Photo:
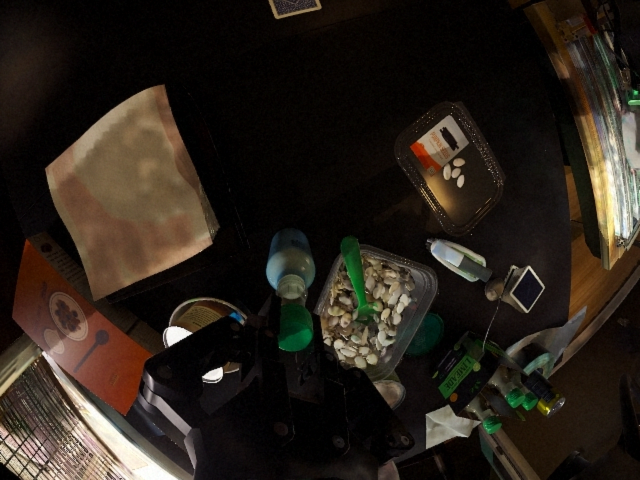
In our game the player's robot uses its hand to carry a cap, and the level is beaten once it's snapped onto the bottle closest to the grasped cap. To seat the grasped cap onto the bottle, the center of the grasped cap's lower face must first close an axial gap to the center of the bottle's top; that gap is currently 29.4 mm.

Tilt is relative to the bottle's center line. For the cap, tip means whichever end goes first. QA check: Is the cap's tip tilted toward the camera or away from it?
The tip is tilted 5° toward the camera.
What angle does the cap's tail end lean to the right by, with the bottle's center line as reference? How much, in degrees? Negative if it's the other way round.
0
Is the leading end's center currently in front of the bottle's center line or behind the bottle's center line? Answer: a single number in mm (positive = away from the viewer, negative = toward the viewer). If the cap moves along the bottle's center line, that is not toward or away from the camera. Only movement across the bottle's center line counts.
-4.1
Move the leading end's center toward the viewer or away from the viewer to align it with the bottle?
away
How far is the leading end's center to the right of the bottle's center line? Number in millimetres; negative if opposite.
-0.7
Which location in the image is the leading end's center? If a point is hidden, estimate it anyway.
(291, 319)
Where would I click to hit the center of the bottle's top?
(292, 303)
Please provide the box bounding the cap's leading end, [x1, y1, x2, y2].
[272, 303, 311, 334]
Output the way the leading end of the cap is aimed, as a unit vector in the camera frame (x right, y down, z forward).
[-0.11, -0.33, 0.94]
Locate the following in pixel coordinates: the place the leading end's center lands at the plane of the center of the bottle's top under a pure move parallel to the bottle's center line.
(291, 299)
